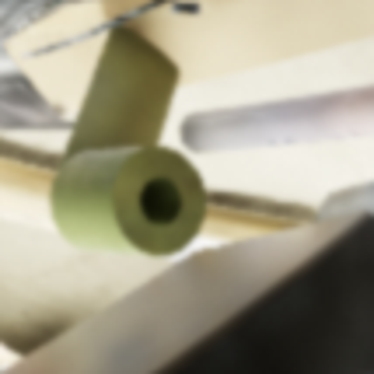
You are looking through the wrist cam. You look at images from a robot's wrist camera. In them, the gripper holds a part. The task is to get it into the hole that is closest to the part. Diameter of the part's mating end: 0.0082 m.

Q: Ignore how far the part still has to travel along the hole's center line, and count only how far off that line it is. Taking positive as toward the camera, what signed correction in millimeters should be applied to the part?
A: +1.3 mm
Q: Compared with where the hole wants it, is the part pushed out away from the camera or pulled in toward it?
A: Pushed out
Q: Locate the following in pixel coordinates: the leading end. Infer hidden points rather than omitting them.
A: (195, 132)
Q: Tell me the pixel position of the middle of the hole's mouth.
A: (161, 201)
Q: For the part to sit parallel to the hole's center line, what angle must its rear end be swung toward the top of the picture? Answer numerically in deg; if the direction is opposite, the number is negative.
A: 0
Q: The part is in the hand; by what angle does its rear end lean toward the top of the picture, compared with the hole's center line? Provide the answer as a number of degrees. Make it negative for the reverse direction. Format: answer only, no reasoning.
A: 0
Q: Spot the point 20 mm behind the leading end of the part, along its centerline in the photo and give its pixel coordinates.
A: (261, 124)
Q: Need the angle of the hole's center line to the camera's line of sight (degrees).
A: 33 deg
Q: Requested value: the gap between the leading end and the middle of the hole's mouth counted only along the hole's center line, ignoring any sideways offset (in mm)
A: 12.0 mm
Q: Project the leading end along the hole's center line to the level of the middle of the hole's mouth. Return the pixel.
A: (161, 136)
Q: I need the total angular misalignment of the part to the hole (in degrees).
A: 1 deg
